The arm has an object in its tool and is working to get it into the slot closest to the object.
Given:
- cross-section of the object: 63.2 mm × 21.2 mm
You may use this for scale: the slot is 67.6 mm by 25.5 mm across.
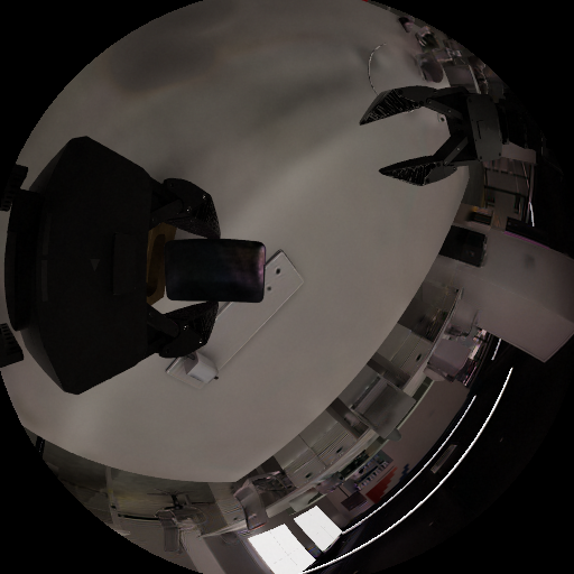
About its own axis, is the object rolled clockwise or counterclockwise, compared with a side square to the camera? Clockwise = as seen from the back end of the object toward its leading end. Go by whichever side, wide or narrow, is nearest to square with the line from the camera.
Counterclockwise
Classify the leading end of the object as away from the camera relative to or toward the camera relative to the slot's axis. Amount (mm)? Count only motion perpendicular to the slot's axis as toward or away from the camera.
Can't tell exactly from this view: somewhere between 9 mm toward and 3 mm away. I'd look again from closer, or from another side.
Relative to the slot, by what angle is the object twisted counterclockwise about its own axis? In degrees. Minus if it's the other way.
0
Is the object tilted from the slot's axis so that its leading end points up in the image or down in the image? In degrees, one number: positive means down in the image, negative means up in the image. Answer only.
+14
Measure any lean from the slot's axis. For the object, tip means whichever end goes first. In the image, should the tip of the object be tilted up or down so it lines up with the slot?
up
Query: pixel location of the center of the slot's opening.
[155, 265]
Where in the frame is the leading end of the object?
[165, 269]
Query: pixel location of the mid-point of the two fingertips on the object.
[217, 270]
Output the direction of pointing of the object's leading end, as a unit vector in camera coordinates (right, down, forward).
[-0.99, -0.03, -0.17]
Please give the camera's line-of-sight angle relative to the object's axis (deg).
66°
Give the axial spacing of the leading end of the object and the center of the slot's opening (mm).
13 mm
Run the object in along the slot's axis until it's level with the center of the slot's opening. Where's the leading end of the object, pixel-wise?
[155, 266]
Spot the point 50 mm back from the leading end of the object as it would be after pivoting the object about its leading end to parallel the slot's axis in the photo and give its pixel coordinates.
[209, 282]
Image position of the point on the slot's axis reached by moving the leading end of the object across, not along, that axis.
[165, 268]
